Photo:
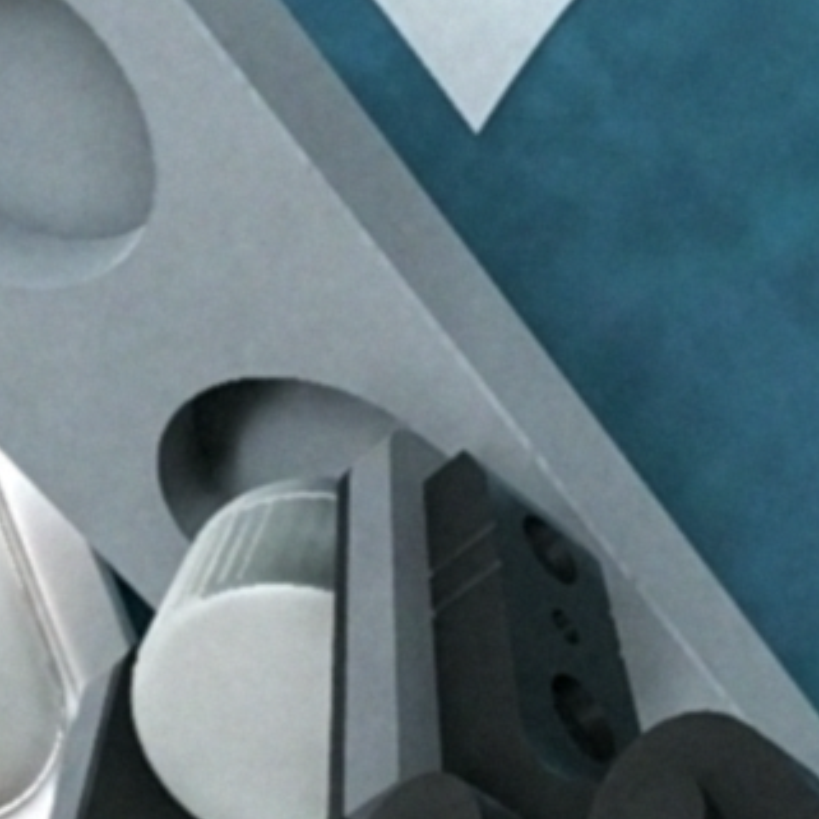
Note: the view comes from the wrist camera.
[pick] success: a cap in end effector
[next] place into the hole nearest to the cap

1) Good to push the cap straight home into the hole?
No. Swing the cap's back end 2° left and 15° farther from the camera, pivoting on its leading end. Shift the cap 6.8 mm left and 4.1 mm farther from the camera. Then guide it straight in.

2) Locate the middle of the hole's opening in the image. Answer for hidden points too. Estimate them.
[313, 511]

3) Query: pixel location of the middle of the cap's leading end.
[337, 617]

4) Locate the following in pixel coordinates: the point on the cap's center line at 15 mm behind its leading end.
[303, 724]

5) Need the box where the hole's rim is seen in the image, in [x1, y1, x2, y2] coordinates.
[156, 376, 479, 627]

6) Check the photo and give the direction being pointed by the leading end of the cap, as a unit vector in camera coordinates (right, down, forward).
[0.17, -0.34, 0.93]

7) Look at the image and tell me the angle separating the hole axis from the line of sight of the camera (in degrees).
50°

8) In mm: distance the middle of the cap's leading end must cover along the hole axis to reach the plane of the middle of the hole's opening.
14.6 mm

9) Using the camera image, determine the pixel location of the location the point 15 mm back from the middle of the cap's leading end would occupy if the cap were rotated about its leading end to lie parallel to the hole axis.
[285, 747]

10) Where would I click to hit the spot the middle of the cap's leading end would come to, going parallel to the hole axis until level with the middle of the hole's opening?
[378, 513]

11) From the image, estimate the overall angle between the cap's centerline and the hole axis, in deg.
15°

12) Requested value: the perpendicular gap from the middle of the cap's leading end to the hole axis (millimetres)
7.9 mm
